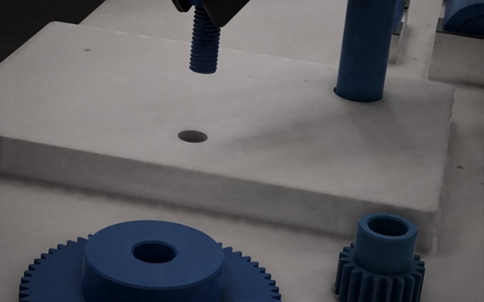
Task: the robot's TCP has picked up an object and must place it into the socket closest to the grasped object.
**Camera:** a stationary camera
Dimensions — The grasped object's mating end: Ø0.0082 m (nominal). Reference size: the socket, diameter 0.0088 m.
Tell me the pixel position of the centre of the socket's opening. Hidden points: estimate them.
[192, 136]
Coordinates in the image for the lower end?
[202, 69]
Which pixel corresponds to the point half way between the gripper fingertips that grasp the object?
[193, 8]
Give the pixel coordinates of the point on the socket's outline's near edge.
[192, 142]
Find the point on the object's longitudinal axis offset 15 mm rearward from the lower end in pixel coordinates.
[207, 20]
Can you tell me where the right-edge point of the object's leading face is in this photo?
[216, 71]
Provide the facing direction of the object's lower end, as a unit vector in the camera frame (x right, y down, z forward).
[-0.10, 0.91, 0.41]
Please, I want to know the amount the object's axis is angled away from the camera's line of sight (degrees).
70 deg
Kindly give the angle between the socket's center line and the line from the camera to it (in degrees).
66 deg
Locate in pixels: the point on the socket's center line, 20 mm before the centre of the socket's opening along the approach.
[198, 74]
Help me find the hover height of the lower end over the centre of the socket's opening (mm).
23.1 mm
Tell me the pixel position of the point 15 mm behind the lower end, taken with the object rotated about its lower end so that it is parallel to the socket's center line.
[206, 20]
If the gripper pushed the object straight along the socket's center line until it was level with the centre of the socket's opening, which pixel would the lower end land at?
[196, 141]
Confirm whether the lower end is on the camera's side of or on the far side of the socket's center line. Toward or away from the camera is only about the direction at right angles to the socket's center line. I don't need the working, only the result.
camera's side
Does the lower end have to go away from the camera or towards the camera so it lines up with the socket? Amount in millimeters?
away, 4.0 mm
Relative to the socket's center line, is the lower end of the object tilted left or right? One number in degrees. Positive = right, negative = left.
-1
